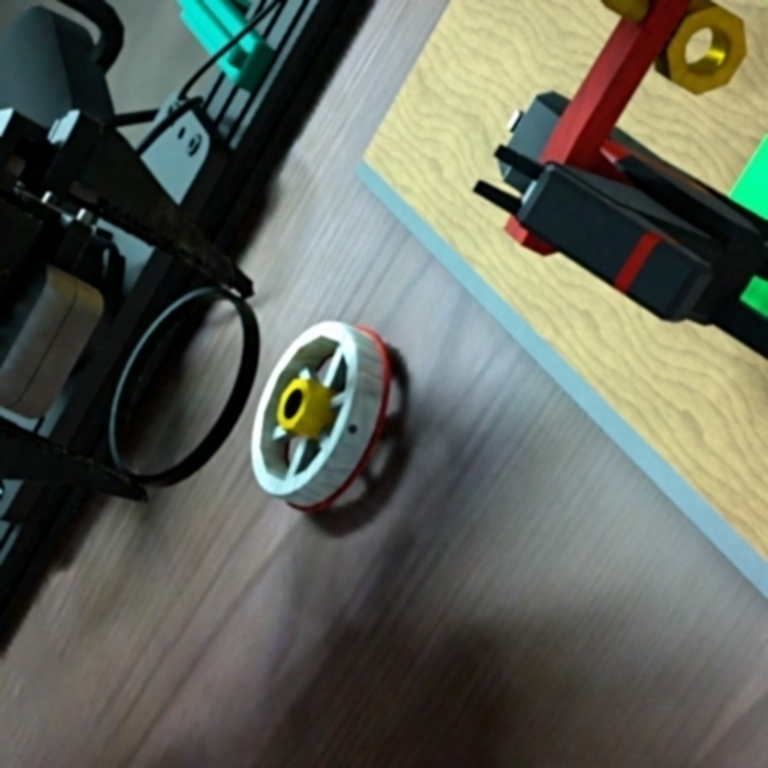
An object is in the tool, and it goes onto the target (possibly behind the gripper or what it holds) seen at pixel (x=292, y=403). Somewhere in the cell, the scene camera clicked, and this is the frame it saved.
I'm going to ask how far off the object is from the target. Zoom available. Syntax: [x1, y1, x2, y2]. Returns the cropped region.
[70, 260, 390, 580]
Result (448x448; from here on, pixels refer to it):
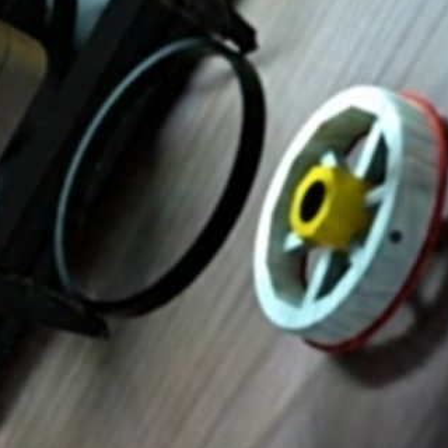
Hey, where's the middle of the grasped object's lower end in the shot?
(167, 181)
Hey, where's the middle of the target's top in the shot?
(311, 201)
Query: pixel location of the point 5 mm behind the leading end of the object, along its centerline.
(151, 173)
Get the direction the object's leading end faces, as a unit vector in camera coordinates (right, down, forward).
[0.70, 0.39, 0.60]
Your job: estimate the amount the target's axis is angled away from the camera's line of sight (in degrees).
62 deg
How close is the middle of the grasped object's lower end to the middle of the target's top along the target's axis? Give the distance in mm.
39.8 mm
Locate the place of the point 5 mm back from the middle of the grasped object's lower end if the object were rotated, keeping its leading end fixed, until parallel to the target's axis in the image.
(150, 175)
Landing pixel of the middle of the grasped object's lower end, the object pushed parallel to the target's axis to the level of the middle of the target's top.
(302, 233)
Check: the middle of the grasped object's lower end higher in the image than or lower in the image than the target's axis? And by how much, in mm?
Lower, 8.2 mm
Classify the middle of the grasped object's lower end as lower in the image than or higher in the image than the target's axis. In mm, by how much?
Lower, 8.2 mm
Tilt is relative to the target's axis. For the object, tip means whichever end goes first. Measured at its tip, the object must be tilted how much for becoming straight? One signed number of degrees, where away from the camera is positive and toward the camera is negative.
-6°
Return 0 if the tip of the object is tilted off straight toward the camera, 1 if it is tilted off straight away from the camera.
1
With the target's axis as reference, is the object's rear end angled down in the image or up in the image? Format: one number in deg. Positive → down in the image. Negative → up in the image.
-5
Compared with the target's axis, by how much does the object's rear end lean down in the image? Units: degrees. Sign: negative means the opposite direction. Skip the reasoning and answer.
-5
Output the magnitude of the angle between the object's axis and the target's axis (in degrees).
8 deg
